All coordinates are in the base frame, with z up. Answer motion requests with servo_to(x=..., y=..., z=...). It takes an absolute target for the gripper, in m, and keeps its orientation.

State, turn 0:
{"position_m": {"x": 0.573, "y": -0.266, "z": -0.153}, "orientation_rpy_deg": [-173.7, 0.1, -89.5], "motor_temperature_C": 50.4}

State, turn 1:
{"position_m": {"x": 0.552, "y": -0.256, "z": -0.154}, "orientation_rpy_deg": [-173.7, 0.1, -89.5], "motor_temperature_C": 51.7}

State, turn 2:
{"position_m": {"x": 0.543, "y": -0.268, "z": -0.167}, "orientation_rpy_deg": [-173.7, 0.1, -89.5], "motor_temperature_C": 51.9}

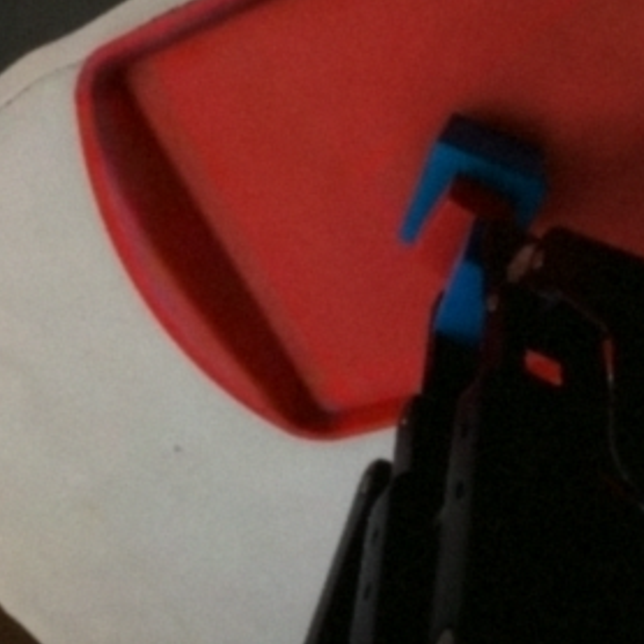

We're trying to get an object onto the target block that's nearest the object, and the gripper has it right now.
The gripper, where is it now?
{"x": 0.543, "y": -0.268, "z": -0.167}

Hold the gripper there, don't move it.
servo_to(x=0.543, y=-0.268, z=-0.167)

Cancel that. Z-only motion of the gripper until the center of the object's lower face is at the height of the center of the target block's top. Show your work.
Now at {"x": 0.543, "y": -0.268, "z": -0.167}
Move by {"x": 0.000, "y": 0.000, "z": -0.003}
x: 0.543 + 0.000 = 0.543
y: -0.268 + 0.000 = -0.268
z: -0.167 - 0.003 = -0.170
Answer: servo_to(x=0.543, y=-0.268, z=-0.170)
